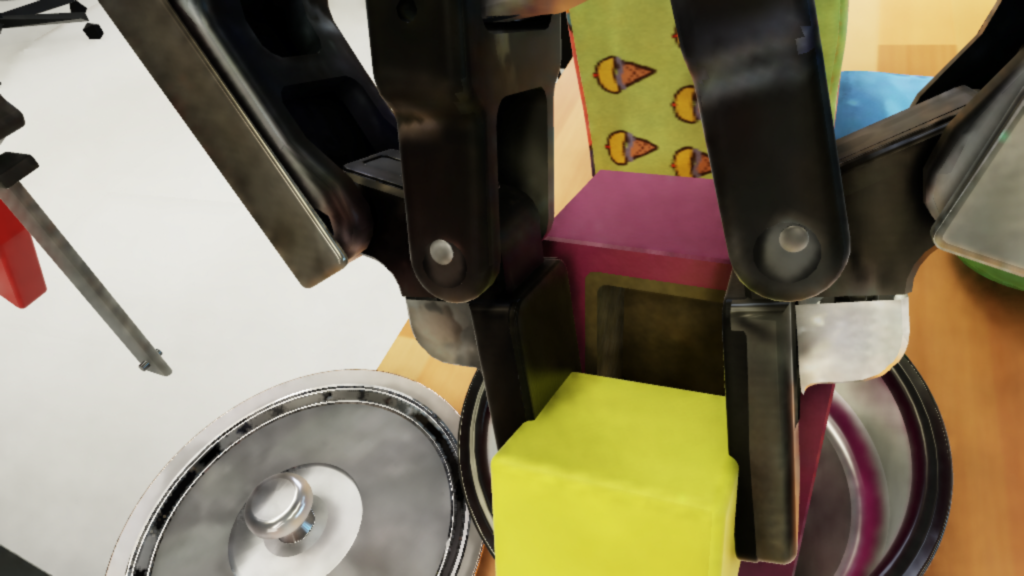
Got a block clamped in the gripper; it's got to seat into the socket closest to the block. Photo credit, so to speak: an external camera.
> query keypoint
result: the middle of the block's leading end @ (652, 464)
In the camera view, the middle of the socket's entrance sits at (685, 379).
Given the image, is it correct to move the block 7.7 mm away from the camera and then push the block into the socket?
Not yet. That move goes the wrong way. Tilt the block's back end 3.0° right and 10.1° away from the camera, pivoting on its leading end. Roll it 3.2° clockwise, as seen from its back end. Shift the block 7.7 mm toward the camera. Then slide it straight in.
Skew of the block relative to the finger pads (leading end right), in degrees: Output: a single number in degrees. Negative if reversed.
2.2
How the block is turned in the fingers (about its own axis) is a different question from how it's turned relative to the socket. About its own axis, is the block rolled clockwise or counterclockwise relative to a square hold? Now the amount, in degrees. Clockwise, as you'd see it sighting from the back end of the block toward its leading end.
clockwise, 6.1°
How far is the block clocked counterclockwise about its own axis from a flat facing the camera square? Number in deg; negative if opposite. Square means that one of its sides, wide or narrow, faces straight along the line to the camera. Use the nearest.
19.4
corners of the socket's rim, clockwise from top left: (597, 283), (799, 314), (772, 472), (596, 430)
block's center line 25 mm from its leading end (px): (605, 563)
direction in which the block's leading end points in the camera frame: [0.43, -0.29, 0.86]
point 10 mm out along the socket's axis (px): (672, 414)
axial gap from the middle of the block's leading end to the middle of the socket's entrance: 14.2 mm
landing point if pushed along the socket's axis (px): (672, 411)
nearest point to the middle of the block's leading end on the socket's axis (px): (667, 431)
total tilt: 10.6°
